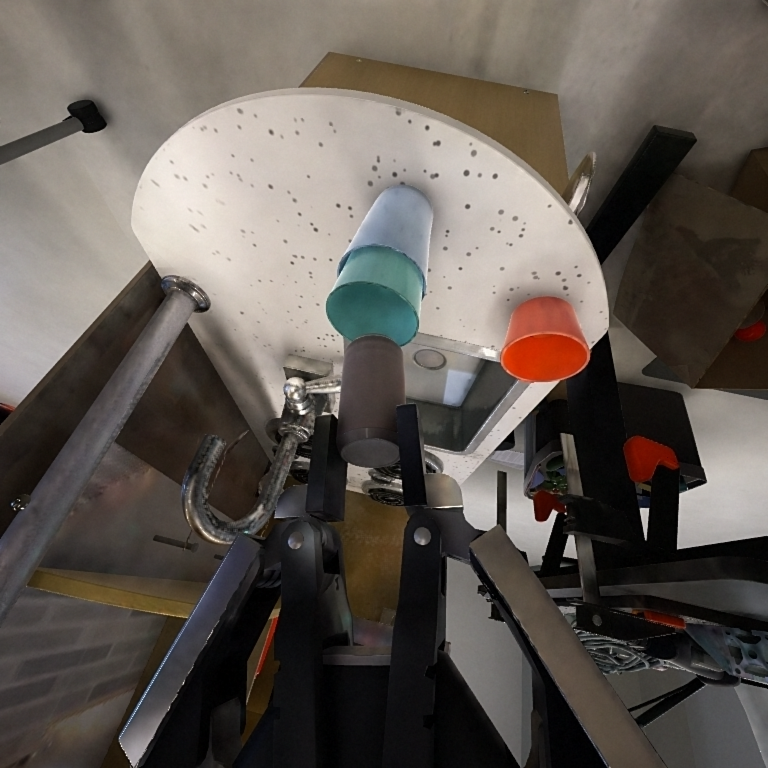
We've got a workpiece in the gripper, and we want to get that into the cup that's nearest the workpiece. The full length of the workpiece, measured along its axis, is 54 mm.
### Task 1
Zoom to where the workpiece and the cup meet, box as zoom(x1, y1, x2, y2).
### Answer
zoom(250, 220, 520, 490)
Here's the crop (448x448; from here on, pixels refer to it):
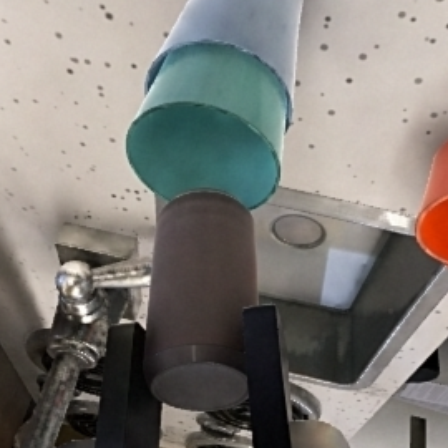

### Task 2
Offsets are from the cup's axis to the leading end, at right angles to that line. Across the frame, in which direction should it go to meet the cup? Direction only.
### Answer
left

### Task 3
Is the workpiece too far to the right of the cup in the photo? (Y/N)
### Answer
Y

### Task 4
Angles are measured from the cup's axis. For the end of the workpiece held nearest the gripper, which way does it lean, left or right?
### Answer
right

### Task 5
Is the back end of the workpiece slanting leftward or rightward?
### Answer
It slants rightward.

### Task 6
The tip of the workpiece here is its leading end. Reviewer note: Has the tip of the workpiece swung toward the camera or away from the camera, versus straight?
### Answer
The tip has swung 9° away from the camera.

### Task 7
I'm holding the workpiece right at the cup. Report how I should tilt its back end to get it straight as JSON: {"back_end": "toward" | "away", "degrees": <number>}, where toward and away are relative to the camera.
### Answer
{"back_end": "away", "degrees": 9}

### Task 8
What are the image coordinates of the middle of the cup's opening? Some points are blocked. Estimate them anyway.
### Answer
(201, 164)

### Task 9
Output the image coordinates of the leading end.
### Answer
(205, 218)

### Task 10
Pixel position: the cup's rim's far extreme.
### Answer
(190, 207)

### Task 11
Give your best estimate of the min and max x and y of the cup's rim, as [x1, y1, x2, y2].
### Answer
[129, 106, 275, 212]

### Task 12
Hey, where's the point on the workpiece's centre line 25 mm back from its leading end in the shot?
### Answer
(204, 288)

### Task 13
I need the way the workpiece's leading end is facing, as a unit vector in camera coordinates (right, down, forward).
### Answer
[0.00, -0.78, 0.63]

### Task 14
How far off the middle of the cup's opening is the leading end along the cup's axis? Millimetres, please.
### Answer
19.4 mm

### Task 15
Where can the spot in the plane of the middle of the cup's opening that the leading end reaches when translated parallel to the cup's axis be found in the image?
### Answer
(220, 168)

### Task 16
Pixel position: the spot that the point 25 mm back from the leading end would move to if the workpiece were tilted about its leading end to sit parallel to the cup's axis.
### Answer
(184, 292)
